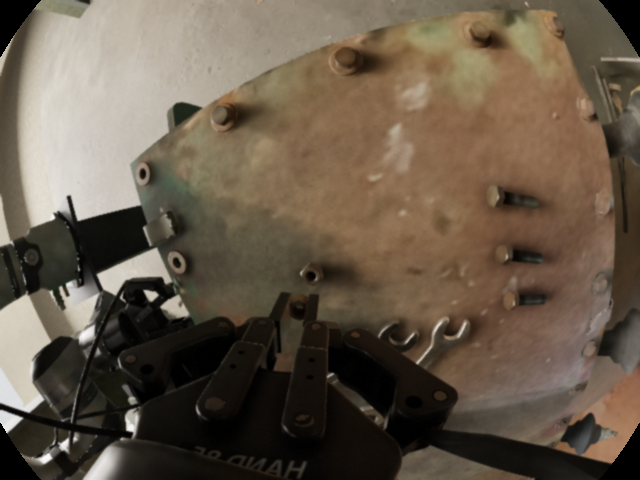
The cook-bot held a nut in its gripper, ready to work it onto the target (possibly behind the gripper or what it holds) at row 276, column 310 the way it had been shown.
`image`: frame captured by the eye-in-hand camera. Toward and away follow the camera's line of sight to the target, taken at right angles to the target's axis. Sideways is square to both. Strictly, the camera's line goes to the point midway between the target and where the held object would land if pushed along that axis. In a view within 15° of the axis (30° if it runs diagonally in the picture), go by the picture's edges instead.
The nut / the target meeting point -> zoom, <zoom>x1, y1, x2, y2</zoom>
<zoom>240, 250, 340, 350</zoom>
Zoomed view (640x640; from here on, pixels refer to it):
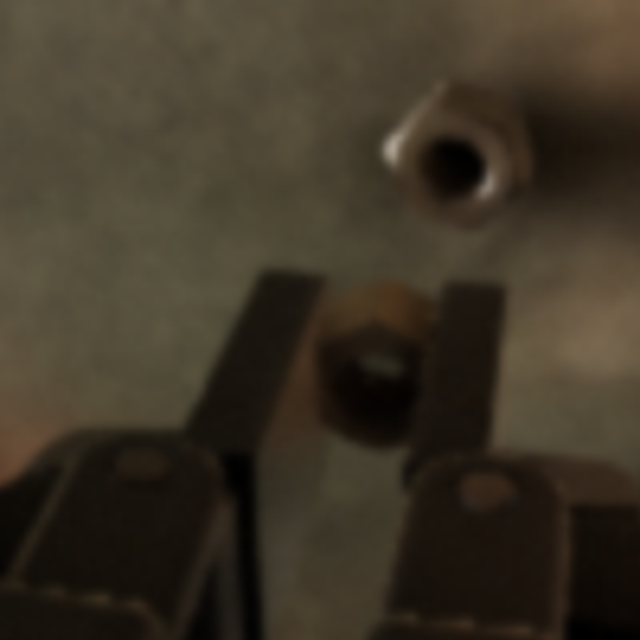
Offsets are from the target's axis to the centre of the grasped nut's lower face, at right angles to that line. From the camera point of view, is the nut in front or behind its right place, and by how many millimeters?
Behind, 8 mm
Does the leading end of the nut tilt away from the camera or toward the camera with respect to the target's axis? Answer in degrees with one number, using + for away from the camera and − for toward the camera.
-2
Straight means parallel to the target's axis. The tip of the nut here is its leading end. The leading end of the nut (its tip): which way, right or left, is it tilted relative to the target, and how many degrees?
Left, 8°
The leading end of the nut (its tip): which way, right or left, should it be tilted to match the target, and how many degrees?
Right, 8°
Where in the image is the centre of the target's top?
(453, 170)
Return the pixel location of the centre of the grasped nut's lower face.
(387, 341)
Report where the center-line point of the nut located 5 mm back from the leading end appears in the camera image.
(381, 369)
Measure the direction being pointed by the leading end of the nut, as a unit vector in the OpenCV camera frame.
[0.06, -0.35, 0.93]
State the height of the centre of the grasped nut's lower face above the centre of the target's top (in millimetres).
26 mm
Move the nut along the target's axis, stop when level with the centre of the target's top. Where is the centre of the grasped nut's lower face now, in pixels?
(442, 232)
